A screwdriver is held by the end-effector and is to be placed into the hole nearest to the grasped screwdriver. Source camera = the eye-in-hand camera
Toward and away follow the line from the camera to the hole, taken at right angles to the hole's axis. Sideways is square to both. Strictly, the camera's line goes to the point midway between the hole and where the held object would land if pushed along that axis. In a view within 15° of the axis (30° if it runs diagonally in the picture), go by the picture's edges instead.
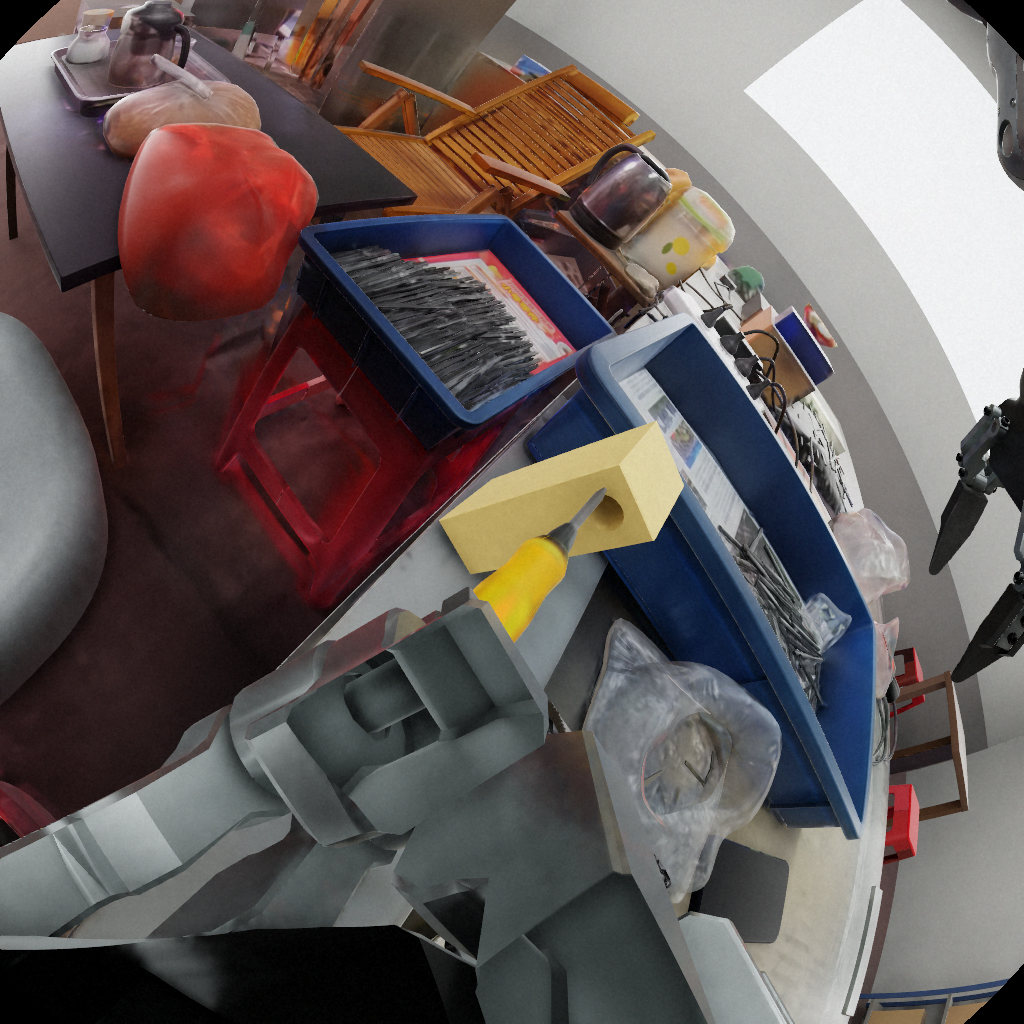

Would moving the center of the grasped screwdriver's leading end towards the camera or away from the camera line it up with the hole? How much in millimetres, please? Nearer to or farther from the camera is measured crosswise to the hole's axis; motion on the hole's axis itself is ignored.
10.3 mm away
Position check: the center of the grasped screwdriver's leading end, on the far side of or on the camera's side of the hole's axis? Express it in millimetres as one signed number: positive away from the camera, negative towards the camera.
-10.3
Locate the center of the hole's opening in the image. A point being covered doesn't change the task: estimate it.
(604, 512)
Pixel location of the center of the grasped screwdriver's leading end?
(604, 489)
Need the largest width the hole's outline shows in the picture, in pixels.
42
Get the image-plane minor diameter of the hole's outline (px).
33
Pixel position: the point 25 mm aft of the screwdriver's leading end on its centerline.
(571, 527)
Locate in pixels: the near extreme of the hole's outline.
(615, 499)
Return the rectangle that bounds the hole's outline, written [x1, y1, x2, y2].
[585, 494, 623, 531]
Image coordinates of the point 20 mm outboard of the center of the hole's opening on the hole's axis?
(580, 543)
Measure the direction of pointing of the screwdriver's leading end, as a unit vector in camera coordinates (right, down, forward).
[0.53, -0.48, 0.70]
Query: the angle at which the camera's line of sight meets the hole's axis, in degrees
37
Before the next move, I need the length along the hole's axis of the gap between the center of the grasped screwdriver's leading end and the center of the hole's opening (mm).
3.4
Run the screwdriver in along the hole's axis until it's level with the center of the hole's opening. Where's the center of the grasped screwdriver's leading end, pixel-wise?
(608, 484)
